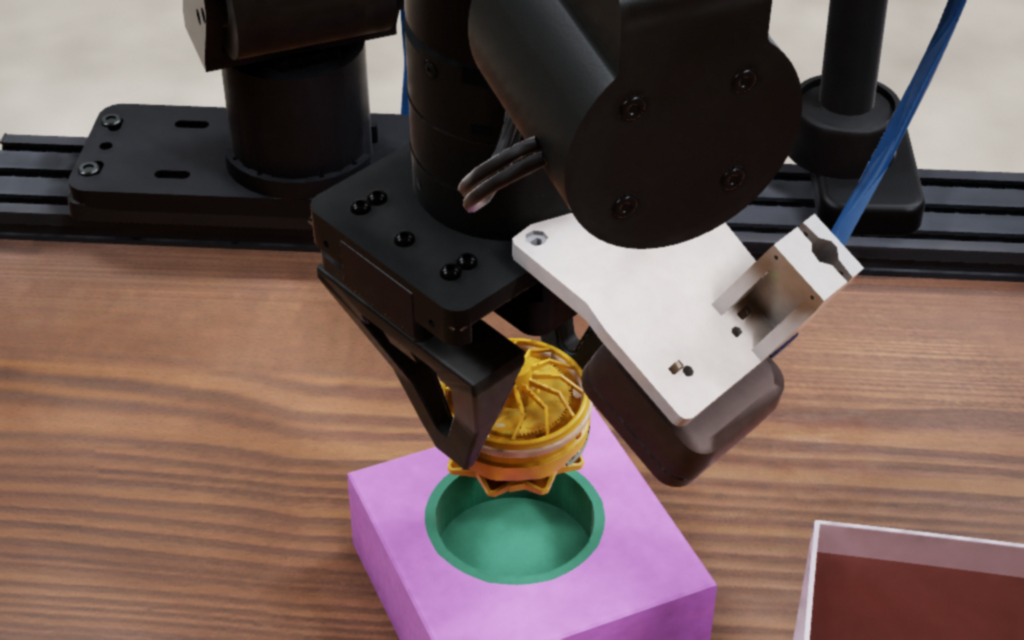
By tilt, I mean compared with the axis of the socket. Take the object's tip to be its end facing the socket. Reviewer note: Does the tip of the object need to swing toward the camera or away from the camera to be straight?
The tip needs to swing 3.4° toward the camera.

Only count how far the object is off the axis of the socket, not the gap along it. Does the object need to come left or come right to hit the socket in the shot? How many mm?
Right, 1 mm

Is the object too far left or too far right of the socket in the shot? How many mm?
Left, 1 mm

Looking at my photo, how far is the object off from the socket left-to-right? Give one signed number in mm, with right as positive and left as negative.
-1 mm
